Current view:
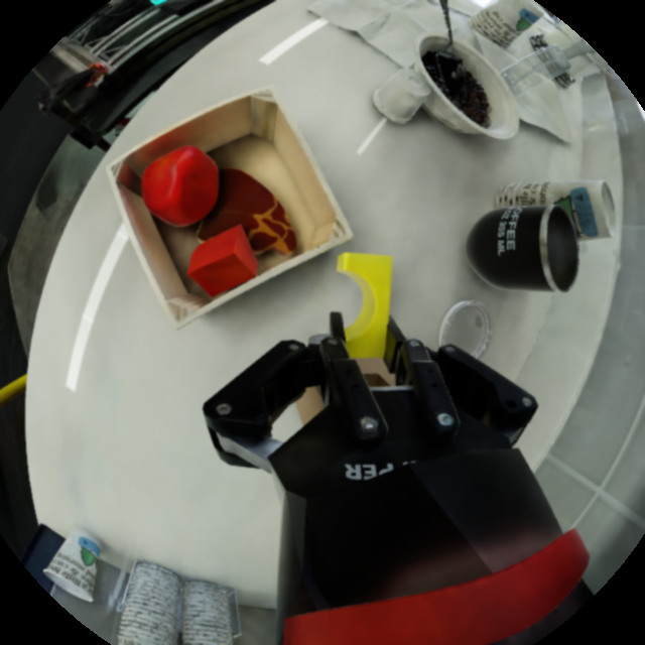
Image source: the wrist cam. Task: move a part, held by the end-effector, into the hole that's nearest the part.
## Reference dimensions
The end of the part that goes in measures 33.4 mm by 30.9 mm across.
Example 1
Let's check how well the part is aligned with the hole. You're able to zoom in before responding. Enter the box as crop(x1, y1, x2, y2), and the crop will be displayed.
crop(250, 220, 460, 430)
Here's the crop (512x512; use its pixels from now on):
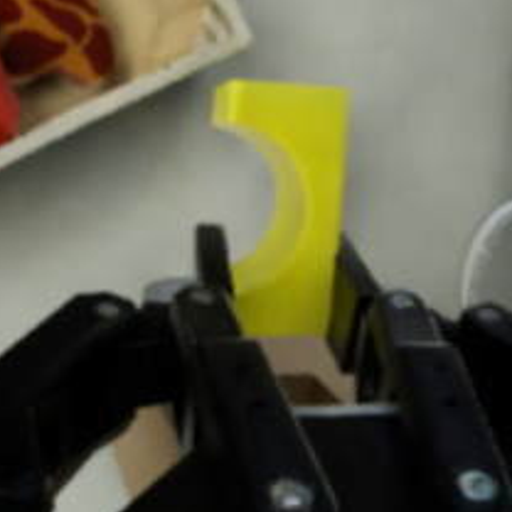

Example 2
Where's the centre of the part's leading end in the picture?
(266, 320)

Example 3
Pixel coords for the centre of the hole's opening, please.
(287, 396)

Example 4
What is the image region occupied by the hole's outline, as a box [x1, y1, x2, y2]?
[218, 373, 352, 425]

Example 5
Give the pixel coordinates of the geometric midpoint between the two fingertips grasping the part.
(265, 261)

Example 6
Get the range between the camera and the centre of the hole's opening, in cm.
18.4 cm

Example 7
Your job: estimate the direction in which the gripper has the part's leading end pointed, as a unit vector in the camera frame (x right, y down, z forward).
[-0.05, 0.99, 0.15]

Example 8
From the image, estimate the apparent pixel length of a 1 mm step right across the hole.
3.6

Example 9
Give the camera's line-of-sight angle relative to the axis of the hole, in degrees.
68°

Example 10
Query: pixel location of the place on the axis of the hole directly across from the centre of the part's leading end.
(296, 321)

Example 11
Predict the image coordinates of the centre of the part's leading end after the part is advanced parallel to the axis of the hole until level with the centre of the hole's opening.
(257, 396)

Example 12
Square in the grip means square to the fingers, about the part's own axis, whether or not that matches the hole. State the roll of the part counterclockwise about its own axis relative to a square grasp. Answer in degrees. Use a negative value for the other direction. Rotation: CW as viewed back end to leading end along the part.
2

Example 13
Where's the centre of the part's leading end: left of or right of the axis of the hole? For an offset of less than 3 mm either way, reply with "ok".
left

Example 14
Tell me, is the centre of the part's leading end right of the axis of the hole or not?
no

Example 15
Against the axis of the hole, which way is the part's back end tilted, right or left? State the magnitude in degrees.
left, 1°

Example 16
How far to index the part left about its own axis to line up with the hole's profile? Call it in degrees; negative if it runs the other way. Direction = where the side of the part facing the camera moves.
-11

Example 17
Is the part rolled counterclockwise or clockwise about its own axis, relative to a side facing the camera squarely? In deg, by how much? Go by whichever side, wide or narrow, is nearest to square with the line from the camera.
counterclockwise, 12°

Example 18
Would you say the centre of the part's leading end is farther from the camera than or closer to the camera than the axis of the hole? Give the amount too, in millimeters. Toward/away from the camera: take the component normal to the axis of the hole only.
closer, 2.3 mm
